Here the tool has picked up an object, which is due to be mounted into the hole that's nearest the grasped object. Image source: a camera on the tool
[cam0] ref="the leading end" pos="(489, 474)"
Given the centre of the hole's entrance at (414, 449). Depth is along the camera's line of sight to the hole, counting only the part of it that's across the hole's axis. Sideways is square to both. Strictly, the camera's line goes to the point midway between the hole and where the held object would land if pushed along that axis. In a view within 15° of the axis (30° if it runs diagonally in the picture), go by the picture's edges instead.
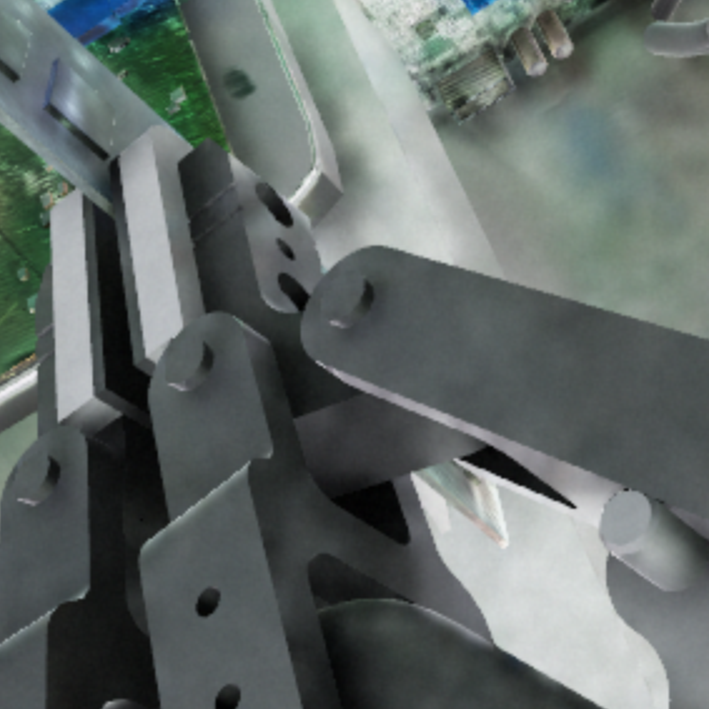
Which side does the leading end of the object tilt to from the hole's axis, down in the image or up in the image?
down
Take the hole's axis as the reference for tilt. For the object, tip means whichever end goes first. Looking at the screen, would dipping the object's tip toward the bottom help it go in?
No
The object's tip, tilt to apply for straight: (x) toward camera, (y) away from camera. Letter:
y
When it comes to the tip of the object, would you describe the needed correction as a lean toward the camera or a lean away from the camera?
Away
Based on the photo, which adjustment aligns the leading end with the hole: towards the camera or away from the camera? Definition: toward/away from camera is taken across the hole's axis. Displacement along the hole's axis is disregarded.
away
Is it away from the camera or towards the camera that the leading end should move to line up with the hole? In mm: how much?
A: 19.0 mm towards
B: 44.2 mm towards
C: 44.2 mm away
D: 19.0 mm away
D
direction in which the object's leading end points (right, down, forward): [0.60, 0.61, 0.51]
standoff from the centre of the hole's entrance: 8.7 mm
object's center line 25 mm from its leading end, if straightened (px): (415, 416)
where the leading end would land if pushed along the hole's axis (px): (511, 491)
